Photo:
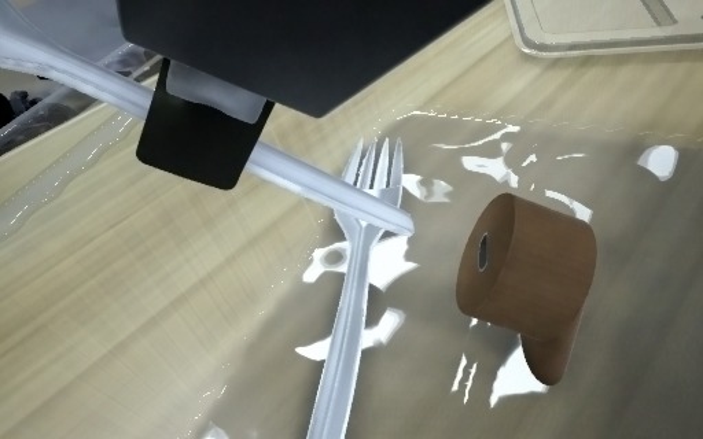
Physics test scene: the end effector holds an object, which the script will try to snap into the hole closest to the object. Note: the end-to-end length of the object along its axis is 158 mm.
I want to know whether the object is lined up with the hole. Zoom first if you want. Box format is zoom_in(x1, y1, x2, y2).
zoom_in(270, 90, 530, 350)
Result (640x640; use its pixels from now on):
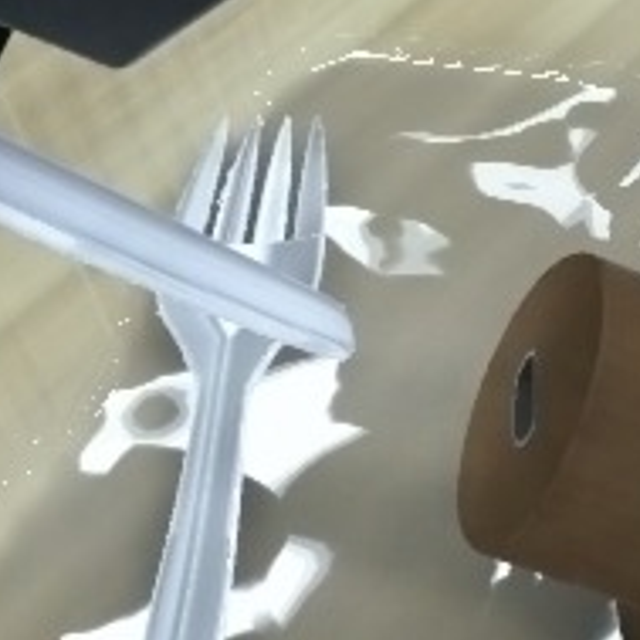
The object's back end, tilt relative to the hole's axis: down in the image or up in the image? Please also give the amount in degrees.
Up, 3 degrees
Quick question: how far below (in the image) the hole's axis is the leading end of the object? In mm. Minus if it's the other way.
0.0
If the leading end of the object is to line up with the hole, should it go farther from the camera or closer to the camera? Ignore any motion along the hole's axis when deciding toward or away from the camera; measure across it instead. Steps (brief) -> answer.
Leading end at [350, 337], hole at [524, 400]
Gap along the axis ≈ 19.6 mm
Pushed straight in, it lands at [514, 396]
Its miss has a component of 10.0 px farther from the camera
Scale that way ≈ 2.98 px/mm
Offset = 10.0 / 2.98 = 3.4 mm
Answer: Closer
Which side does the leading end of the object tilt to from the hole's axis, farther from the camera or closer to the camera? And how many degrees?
Farther, 21 degrees
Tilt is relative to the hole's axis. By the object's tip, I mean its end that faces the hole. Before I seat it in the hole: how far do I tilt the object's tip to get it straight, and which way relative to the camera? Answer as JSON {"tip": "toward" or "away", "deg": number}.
{"tip": "toward", "deg": 21}
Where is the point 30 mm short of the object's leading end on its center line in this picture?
[114, 238]
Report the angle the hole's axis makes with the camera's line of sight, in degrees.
71 degrees
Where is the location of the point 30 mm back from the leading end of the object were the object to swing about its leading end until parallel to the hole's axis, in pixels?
[92, 245]
